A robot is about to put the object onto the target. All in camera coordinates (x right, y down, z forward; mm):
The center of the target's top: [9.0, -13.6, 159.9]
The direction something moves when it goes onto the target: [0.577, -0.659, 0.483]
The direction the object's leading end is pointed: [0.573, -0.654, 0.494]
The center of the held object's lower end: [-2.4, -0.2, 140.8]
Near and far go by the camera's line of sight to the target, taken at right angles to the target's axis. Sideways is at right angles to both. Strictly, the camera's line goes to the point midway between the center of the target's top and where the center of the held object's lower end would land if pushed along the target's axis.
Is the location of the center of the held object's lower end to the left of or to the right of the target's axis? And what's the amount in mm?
0 mm
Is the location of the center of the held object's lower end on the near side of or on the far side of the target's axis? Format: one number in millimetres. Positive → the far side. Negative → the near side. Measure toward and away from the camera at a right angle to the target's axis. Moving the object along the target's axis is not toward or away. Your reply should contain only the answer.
-8
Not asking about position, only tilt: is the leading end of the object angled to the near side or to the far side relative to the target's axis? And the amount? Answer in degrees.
1 degree to the far side
